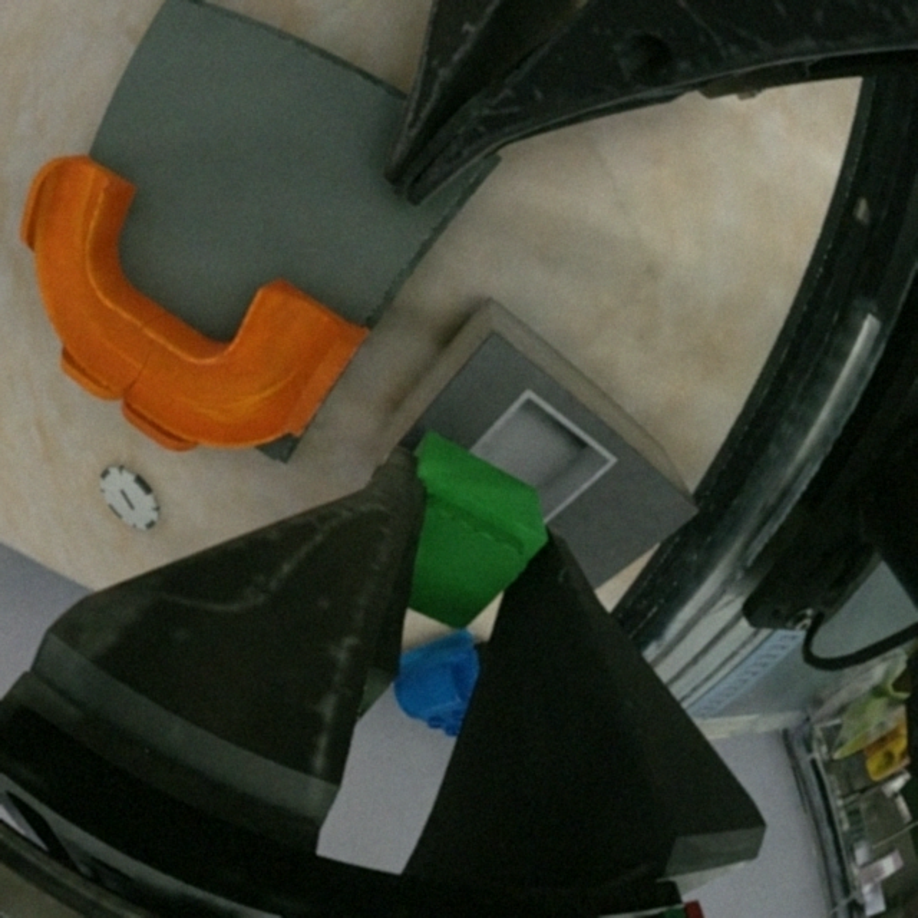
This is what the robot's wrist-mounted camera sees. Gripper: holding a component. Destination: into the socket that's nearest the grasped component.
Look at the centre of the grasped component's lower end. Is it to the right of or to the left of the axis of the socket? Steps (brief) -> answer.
Leading end at (449, 507), socket at (530, 470)
Gap along the axis ≈ 16.5 mm
Pushed straight in, it lands at (453, 469)
Its miss has a component of 77.1 px to the left
Scale that way ≈ 3.67 px/mm
Offset = 77.1 / 3.67 = 21.0 mm
=> Left
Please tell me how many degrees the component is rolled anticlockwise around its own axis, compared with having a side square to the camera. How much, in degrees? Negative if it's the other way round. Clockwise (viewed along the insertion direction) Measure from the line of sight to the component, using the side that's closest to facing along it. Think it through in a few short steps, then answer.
Across its leading end, its midline runs from (396, 478) to (499, 533)
Square to the camera, that would run from (389, 500) to (509, 513)
So it's rolled about 26° clockwise
=> -26
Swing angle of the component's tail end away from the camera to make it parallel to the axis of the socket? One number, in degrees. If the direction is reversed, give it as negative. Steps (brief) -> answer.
Leading end at (449, 507)
20 mm back along its center line: (443, 561)
If it were straight, that would be at (443, 567)
The difference has a component of 6.1 px nearer to the camera
At about 3.31 px/mm, that's 6.1 / 3.31 = 1.8 mm
Its tail end leans asin(1.8 / 20) = 5° that way, so its leading end points further from the camera
=> 5
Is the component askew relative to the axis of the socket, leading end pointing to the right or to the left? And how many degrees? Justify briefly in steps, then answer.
Leading end at (449, 507)
20 mm back along its center line: (443, 561)
If it were straight, that would be at (443, 567)
The difference has a component of 0.7 px to the right
At about 4.78 px/mm, that's 0.7 / 4.78 = 0.1 mm
Its tail end leans asin(0.1 / 20) = 0° that way
=> 0°
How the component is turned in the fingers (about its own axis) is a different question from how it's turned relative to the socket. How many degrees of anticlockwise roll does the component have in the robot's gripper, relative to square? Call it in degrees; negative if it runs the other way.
-1
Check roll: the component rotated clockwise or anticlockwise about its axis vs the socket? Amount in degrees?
6° anticlockwise
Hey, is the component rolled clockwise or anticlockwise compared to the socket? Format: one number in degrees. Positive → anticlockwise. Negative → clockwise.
6
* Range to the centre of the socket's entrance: 12.3 cm
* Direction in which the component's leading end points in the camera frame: [0.04, -0.47, 0.88]
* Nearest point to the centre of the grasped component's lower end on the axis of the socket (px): (535, 508)
